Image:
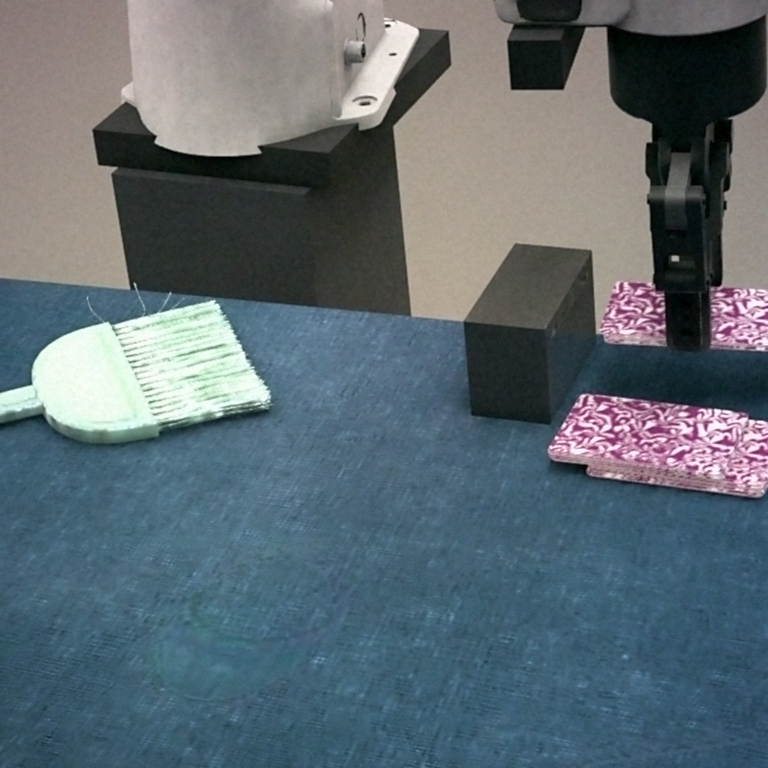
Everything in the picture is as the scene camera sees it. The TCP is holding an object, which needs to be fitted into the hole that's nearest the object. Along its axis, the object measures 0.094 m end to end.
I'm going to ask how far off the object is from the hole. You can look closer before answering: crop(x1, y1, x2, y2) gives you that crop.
crop(438, 140, 768, 470)
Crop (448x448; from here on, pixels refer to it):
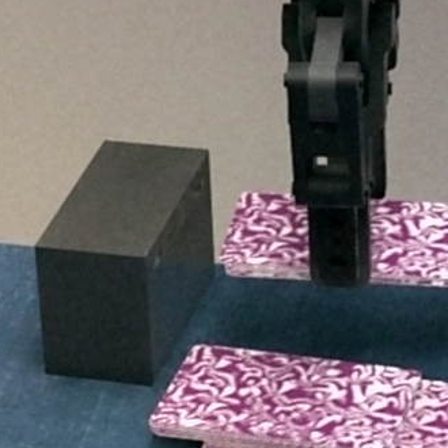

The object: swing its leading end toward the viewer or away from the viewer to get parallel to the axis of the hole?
away

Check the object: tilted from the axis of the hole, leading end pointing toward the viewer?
yes

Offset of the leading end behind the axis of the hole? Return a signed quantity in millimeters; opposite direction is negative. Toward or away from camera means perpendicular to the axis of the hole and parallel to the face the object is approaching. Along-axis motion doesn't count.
1.7

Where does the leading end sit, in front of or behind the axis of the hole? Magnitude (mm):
1.7 mm behind
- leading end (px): [227, 231]
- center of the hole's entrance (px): [179, 221]
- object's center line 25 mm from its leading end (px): [293, 234]
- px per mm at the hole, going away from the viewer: 0.7
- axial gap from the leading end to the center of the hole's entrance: 18.8 mm
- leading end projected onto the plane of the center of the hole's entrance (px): [179, 226]
